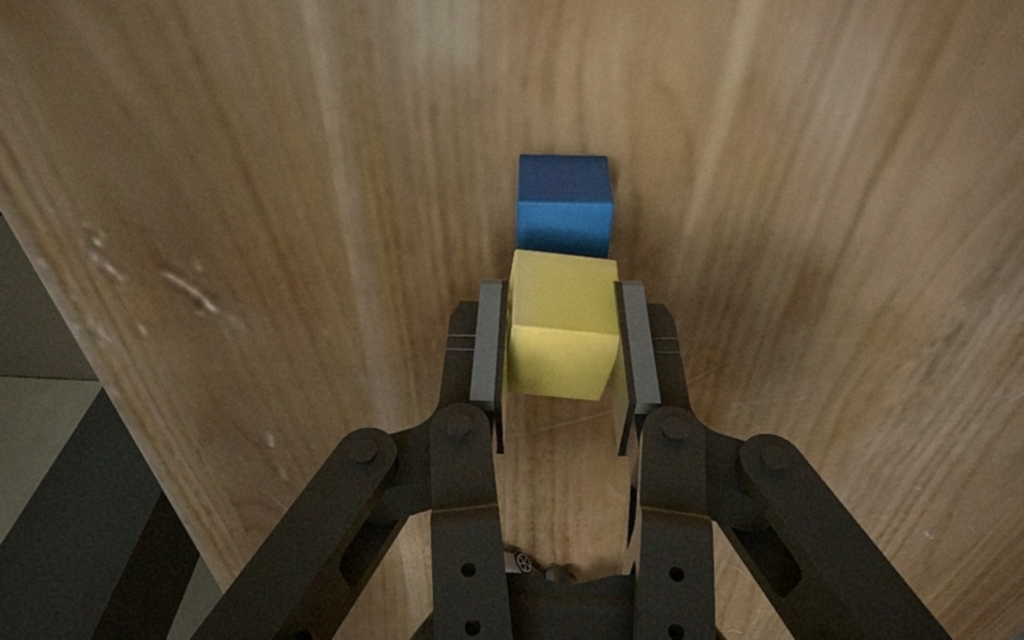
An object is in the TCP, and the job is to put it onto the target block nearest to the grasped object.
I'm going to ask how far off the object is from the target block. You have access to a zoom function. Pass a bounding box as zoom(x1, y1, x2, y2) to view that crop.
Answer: zoom(430, 120, 690, 380)
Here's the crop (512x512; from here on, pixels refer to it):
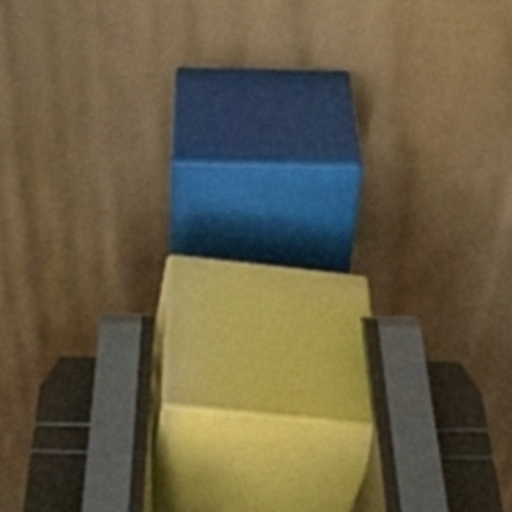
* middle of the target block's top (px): (261, 241)
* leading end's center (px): (251, 332)
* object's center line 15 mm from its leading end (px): (252, 418)
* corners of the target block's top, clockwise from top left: (169, 159), (365, 164), (345, 316), (167, 311)
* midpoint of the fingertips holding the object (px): (256, 401)
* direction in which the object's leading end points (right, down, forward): [0.03, -0.75, 0.66]
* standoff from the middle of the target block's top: 11 mm
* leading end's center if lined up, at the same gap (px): (263, 292)
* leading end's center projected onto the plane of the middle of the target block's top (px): (249, 281)

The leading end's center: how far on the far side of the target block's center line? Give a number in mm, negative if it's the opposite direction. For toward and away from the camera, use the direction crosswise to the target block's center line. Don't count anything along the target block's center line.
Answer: 7

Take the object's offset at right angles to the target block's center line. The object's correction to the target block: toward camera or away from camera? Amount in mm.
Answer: Toward camera, 7 mm.

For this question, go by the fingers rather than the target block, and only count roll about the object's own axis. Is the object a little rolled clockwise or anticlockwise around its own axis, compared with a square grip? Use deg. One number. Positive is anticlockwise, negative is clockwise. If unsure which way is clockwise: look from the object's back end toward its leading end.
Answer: -8

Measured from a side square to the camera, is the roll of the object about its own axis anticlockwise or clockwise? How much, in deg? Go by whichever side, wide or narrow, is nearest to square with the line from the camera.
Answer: clockwise, 11 deg

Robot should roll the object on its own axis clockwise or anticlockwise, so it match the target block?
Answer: anticlockwise

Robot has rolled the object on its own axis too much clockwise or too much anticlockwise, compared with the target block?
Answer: clockwise

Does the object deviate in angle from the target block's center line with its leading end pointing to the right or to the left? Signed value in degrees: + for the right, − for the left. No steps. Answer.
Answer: 0

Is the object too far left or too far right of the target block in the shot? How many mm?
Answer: Left, 2 mm

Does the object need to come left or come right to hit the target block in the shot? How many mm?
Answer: Right, 2 mm

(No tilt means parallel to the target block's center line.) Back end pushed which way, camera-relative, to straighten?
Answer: Toward the camera.
